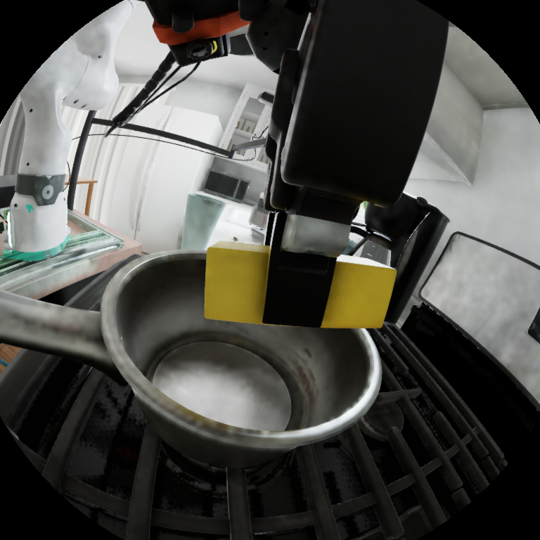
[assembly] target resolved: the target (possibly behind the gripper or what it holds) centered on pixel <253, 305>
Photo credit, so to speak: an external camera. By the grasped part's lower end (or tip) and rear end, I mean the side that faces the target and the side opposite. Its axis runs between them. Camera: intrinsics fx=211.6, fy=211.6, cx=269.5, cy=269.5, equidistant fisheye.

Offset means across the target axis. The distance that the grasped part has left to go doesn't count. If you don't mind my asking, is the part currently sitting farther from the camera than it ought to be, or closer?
closer

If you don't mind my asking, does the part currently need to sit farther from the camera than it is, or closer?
farther
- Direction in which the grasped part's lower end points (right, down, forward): [-0.12, 0.97, 0.21]
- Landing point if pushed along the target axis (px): [285, 335]

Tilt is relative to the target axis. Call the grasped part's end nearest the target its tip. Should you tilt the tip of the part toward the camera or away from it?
away
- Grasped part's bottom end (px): [296, 313]

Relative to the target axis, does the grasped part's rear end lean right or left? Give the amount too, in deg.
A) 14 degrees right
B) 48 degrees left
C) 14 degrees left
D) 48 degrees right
C

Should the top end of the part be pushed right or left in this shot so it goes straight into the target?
Right.
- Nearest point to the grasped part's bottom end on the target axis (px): [261, 285]
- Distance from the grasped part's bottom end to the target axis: 26 mm
